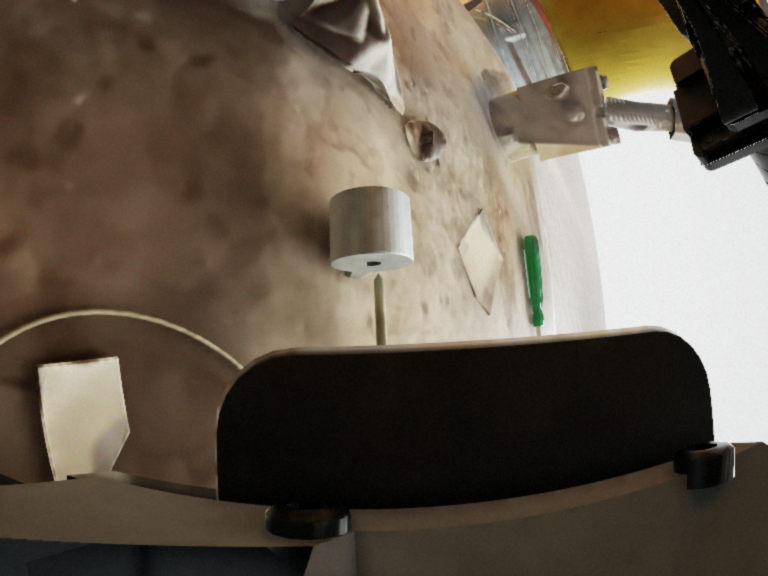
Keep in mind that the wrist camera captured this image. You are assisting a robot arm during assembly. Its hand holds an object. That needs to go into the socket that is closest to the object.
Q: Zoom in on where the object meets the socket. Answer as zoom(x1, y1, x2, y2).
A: zoom(330, 250, 430, 350)
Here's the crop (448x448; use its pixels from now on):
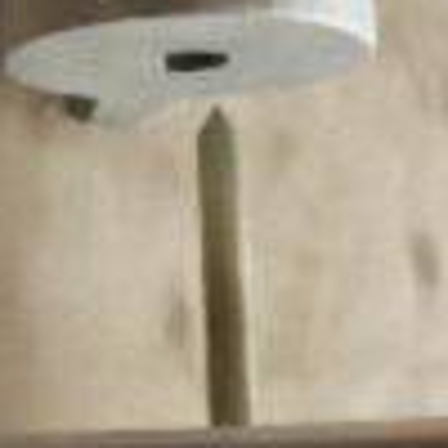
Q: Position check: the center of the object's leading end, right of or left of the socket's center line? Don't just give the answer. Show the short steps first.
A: Leading end at (217, 102), socket at (188, 61)
Gap along the axis ≈ 3.6 mm
Pushed straight in, it lands at (215, 60)
Its miss has a component of 27.5 px right
Scale that way ≈ 11.97 px/mm
Offset = 27.5 / 11.97 = 2.3 mm
So: Right
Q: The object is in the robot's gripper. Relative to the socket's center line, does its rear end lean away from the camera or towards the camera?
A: Towards
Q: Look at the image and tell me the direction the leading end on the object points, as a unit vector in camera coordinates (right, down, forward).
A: [-0.05, -0.96, 0.29]
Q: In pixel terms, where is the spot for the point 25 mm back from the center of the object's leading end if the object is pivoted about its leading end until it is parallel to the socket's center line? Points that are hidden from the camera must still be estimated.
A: (231, 404)
